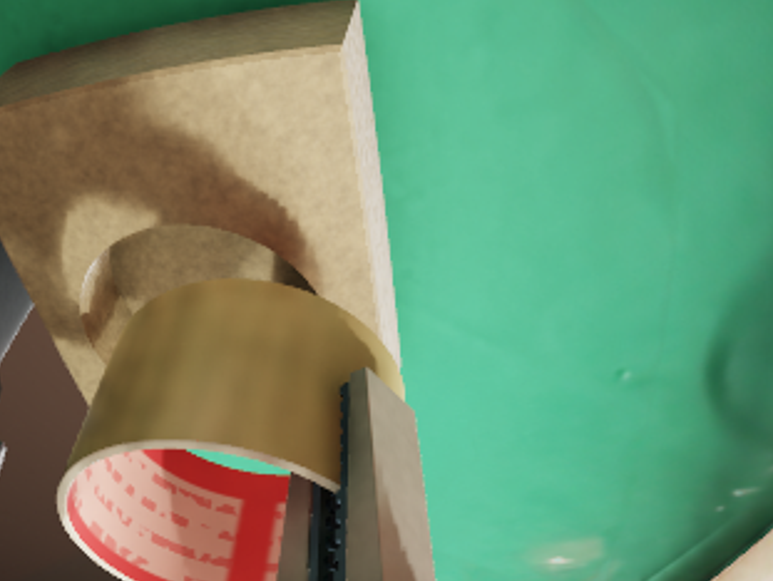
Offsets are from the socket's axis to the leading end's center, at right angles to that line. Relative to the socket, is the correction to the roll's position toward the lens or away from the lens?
Away from the lens
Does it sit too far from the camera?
No.
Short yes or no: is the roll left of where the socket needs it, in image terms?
No
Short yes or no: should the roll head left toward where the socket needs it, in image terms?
Yes
